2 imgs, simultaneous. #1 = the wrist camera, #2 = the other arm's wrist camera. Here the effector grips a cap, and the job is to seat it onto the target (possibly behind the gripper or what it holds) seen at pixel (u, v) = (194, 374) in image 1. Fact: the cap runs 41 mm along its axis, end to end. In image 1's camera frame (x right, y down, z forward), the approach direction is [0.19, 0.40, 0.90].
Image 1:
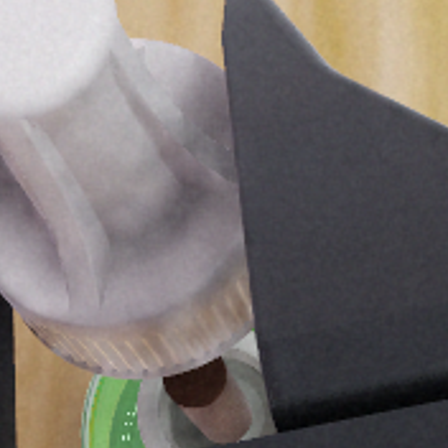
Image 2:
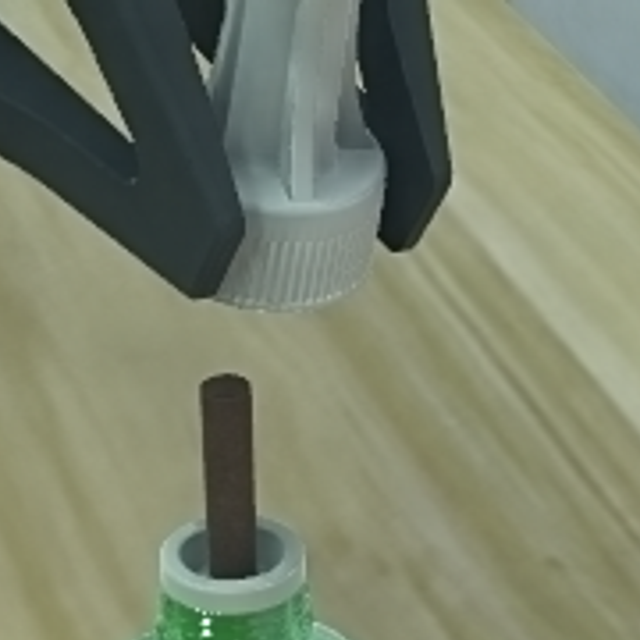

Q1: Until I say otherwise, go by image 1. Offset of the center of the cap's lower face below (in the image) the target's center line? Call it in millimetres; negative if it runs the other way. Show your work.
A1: Leading end at [147, 232], target at [194, 374]
Gap along the axis ≈ 23.5 mm
Pushed straight on, it lands at [178, 284]
Its miss has a component of 90.4 px toward the top of the picture
Scale that way ≈ 9.07 px/mm
Offset = 90.4 / 9.07 = 10.0 mm
So: -10.0

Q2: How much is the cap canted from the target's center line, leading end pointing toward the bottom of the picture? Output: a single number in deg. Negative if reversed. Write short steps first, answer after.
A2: Leading end at [147, 232]
30 mm back along its center line: [56, 87]
If it were straight, that would be at [91, 138]
The difference has a component of 55.1 px toward the top of the picture
At about 11.75 px/mm, that's 55.1 / 11.75 = 4.7 mm
Its tail end leans asin(4.7 / 30) = 9° that way, so its leading end points toward the bottom of the picture
So: 9

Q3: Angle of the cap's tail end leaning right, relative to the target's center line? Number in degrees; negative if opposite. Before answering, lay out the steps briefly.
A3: Leading end at [147, 232]
30 mm back along its center line: [56, 87]
If it were straight, that would be at [91, 138]
The difference has a component of 36.1 px left
At about 12.18 px/mm, that's 36.1 / 12.18 = 3.0 mm
Its tail end leans asin(3.0 / 30) = 6° that way, so its leading end points right
So: -6

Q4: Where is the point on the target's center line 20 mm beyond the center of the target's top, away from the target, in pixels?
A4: [169, 340]

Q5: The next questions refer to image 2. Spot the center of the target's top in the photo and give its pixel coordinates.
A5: [225, 385]

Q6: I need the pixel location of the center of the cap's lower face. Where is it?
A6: [259, 247]

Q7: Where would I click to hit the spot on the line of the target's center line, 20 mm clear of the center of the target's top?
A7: [219, 245]

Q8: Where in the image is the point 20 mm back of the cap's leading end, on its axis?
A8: [280, 100]

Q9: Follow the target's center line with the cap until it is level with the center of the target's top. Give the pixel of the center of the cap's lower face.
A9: [264, 415]
